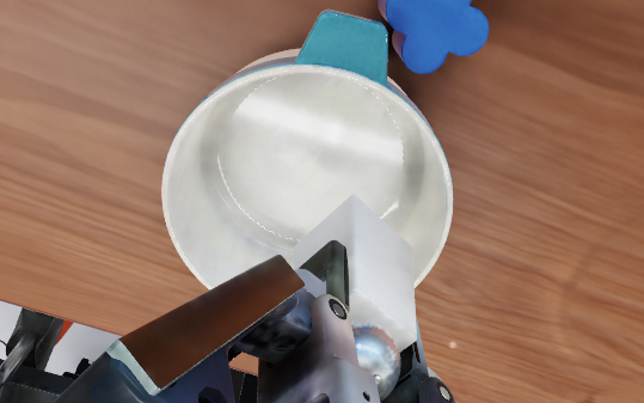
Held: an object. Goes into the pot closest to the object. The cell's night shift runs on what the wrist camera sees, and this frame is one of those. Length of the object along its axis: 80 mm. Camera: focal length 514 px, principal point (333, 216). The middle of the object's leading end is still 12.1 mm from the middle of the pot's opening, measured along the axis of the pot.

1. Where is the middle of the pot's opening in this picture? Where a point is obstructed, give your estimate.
(307, 214)

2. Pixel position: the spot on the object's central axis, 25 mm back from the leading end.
(353, 281)

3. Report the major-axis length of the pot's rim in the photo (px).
280

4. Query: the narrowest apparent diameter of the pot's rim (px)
248

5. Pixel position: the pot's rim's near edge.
(309, 72)

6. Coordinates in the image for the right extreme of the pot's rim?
(447, 219)

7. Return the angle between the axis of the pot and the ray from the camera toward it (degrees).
28

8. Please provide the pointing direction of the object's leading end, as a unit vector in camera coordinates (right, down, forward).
[0.01, -0.46, 0.89]

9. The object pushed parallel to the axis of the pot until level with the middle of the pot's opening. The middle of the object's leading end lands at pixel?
(351, 232)

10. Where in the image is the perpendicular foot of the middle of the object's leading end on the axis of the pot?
(306, 227)

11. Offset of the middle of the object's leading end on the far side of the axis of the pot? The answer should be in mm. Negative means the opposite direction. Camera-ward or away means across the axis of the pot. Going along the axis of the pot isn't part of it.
8.1

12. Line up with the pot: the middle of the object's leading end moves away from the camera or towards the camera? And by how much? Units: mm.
8.1 mm towards

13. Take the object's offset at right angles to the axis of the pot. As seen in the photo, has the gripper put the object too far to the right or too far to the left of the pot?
It has put it too far to the right.

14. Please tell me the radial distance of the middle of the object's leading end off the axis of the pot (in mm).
21.0
